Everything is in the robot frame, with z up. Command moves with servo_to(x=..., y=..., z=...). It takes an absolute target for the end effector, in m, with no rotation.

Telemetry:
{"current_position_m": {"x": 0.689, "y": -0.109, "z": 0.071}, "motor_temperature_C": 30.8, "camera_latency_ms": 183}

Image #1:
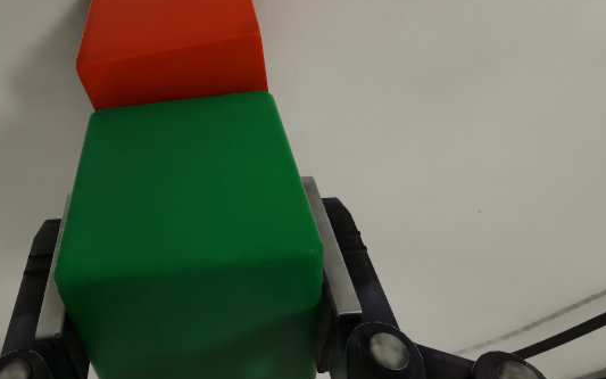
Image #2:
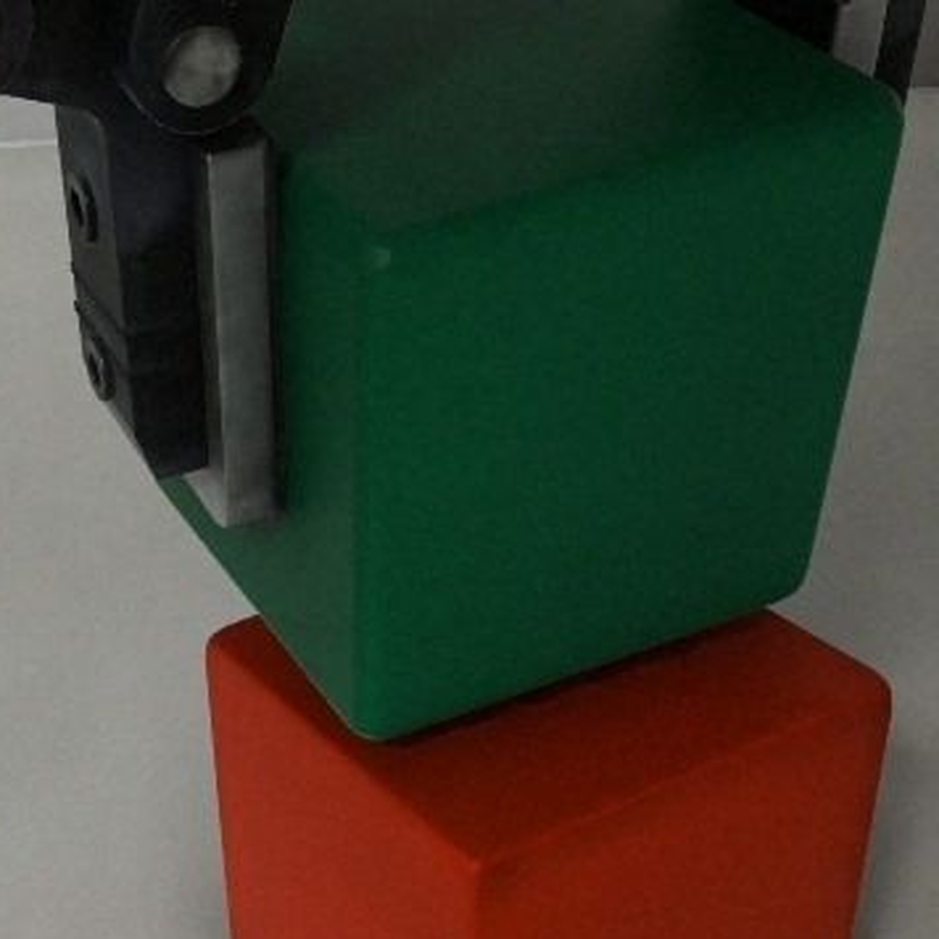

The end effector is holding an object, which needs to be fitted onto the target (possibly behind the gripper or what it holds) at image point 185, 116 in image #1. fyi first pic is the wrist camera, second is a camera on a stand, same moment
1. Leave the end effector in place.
servo_to(x=0.689, y=-0.109, z=0.071)
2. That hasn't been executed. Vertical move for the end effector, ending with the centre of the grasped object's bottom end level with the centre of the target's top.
servo_to(x=0.689, y=-0.109, z=0.065)
